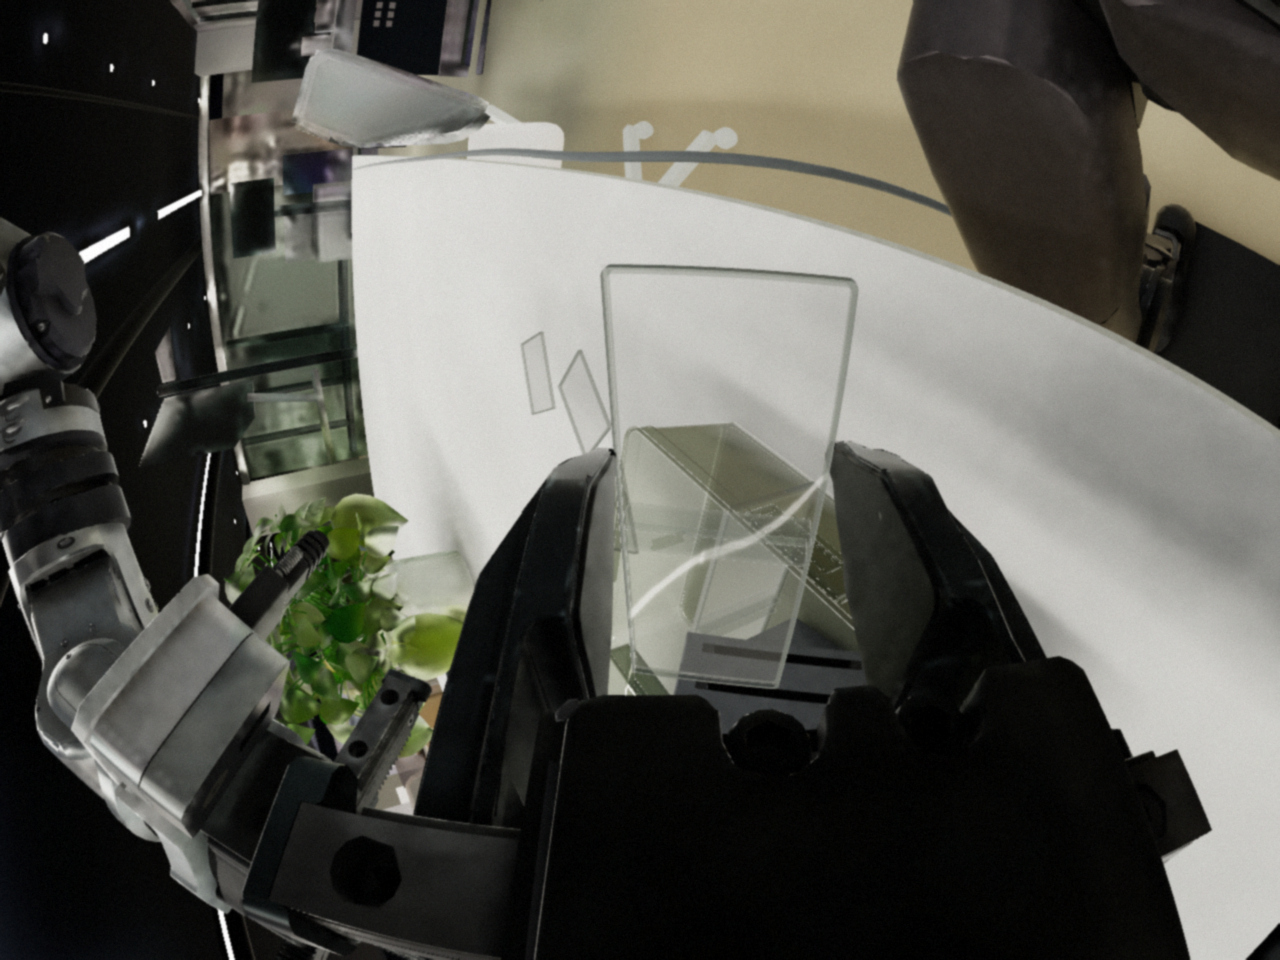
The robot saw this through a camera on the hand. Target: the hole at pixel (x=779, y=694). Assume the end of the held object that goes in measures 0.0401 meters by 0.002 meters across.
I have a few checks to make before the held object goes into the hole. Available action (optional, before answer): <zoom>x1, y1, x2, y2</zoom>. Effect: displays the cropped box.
<zoom>390, 180, 1000, 790</zoom>
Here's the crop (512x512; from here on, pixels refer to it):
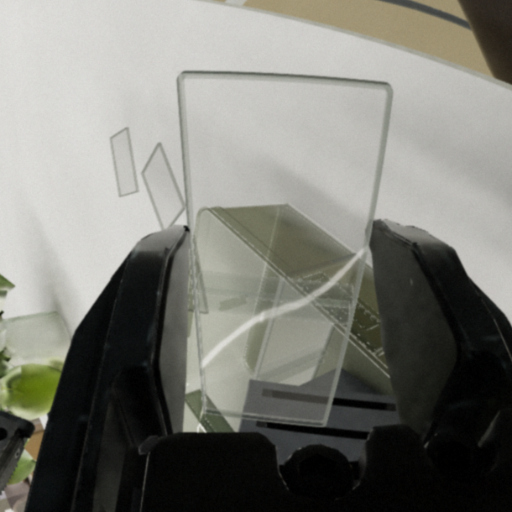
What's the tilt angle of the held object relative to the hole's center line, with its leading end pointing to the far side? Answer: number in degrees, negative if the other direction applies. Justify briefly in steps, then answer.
Leading end at (264, 419)
50 mm back along its center line: (272, 310)
If it were straight, that would be at (273, 314)
The difference has a component of 3.6 px to the far side
At about 2.94 px/mm, that's 3.6 / 2.94 = 1.2 mm
Its rear end leans asin(1.2 / 50) = 1° that way, so its leading end points to the near side
=> -1
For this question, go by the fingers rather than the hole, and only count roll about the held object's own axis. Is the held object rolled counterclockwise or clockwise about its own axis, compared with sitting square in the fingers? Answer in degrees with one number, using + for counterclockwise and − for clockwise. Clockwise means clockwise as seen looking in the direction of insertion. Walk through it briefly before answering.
Across its leading end, its midline runs from (203, 411) to (325, 425)
Square in the fingers, that would run from (202, 418) to (325, 417)
So it's rolled about 9° clockwise
=> -9
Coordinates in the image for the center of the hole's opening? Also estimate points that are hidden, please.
(327, 431)
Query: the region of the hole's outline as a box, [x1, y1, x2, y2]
[265, 420, 386, 441]
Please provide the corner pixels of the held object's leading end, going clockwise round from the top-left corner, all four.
(204, 408), (325, 422), (325, 427), (203, 413)
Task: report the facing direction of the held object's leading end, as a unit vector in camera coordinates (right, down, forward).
[0.04, 0.79, 0.61]
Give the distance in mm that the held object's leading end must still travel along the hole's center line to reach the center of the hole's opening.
5.0 mm
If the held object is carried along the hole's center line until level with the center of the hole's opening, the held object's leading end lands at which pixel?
(263, 426)
